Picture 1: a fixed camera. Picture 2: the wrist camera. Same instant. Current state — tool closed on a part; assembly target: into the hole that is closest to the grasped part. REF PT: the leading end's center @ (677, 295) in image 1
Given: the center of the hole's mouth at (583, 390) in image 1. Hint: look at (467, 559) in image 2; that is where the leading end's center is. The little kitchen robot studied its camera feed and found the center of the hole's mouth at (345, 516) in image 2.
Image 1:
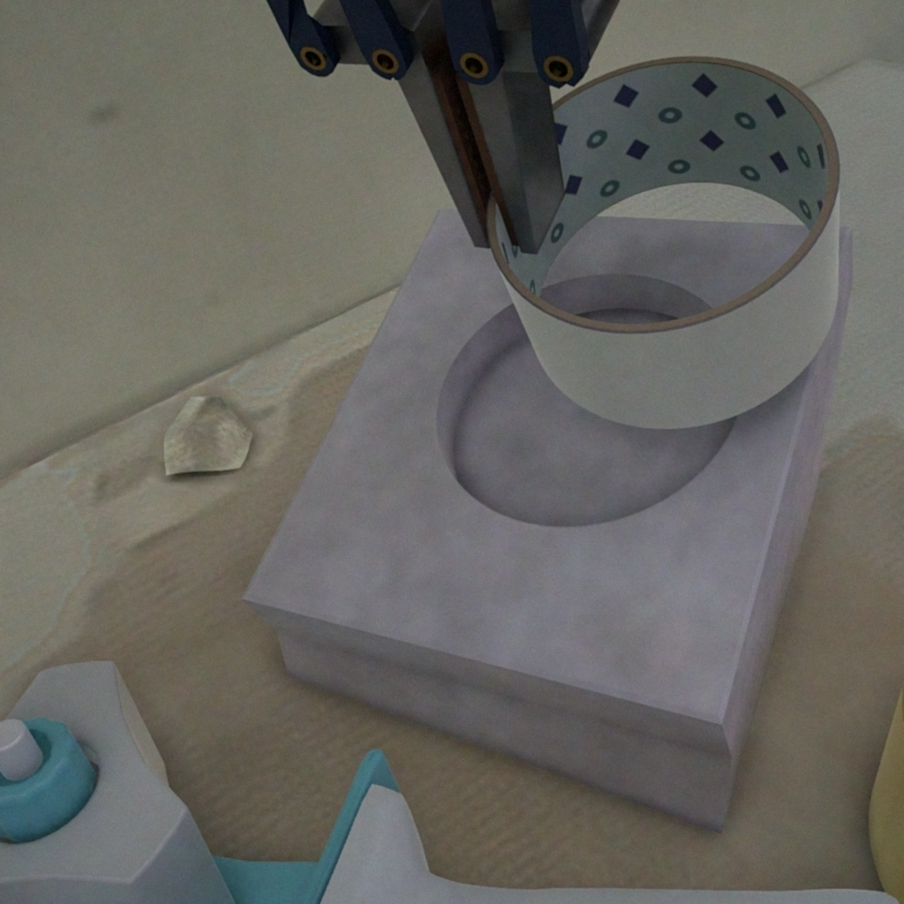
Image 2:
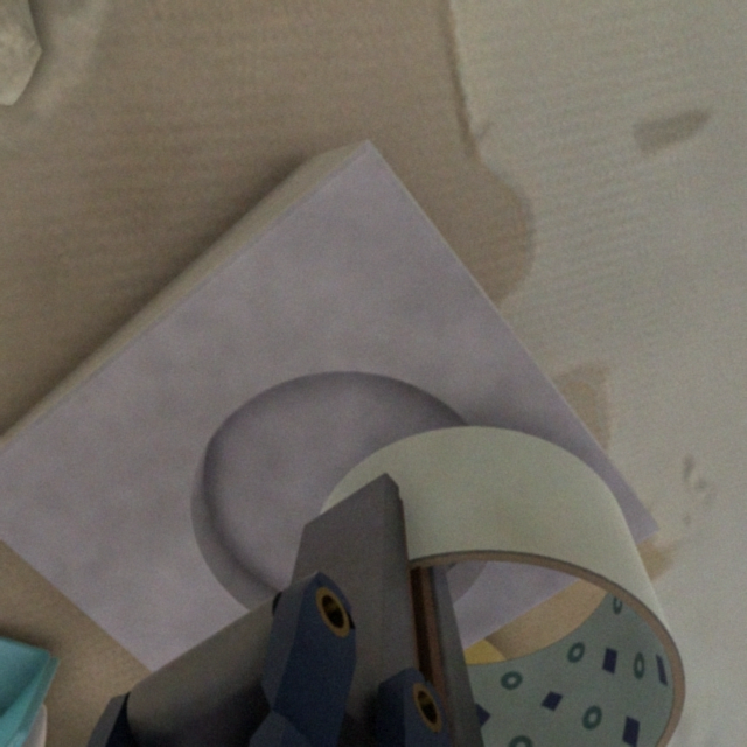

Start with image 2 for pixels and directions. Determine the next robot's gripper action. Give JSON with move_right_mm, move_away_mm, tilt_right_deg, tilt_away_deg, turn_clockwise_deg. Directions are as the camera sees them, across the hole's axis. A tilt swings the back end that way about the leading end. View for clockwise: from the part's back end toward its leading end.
{"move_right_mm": -32.1, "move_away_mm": -5.2, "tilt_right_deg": 3, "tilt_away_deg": -6, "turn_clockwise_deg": 0}
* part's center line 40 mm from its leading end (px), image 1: (656, 196)
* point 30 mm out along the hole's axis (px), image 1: (558, 321)
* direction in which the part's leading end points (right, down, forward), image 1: [0.30, 0.45, 0.84]
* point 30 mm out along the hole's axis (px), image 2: (340, 583)
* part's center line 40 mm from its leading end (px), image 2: (479, 688)
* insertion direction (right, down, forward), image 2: [0.01, -0.35, 0.94]
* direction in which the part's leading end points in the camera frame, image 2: [0.06, -0.44, 0.89]
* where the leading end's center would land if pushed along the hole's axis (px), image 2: (461, 526)
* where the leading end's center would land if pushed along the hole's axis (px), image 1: (685, 333)
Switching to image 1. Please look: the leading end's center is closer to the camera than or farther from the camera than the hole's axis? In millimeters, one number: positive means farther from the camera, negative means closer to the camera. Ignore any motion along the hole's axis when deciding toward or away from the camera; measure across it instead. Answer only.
9.9
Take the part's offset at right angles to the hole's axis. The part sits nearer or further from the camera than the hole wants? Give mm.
Further, 9.9 mm.
